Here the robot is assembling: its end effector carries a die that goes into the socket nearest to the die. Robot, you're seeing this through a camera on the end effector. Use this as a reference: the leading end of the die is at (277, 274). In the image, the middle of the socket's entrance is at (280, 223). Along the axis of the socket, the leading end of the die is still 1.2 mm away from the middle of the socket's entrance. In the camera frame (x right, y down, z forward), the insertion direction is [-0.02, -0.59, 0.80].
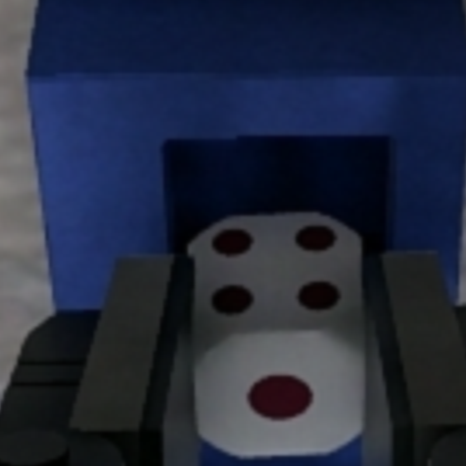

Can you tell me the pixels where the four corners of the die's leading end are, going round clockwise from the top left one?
(188, 214), (358, 206), (361, 330), (200, 338)
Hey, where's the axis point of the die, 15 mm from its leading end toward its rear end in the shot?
(280, 388)
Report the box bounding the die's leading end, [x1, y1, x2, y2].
[188, 206, 361, 338]
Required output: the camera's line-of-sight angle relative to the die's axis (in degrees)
42.4°
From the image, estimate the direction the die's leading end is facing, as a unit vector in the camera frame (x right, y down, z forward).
[-0.03, -0.55, 0.83]
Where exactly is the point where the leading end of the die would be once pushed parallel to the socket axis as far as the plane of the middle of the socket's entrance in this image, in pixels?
(277, 265)
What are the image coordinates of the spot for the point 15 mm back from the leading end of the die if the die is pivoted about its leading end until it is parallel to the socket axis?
(279, 394)
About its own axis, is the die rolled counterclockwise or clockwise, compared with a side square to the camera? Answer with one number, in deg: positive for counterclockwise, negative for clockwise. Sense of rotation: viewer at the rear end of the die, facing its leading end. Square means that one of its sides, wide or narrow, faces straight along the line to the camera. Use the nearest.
1.6
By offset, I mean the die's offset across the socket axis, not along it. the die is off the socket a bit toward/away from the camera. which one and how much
away, 5.6 mm
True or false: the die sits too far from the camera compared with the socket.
True
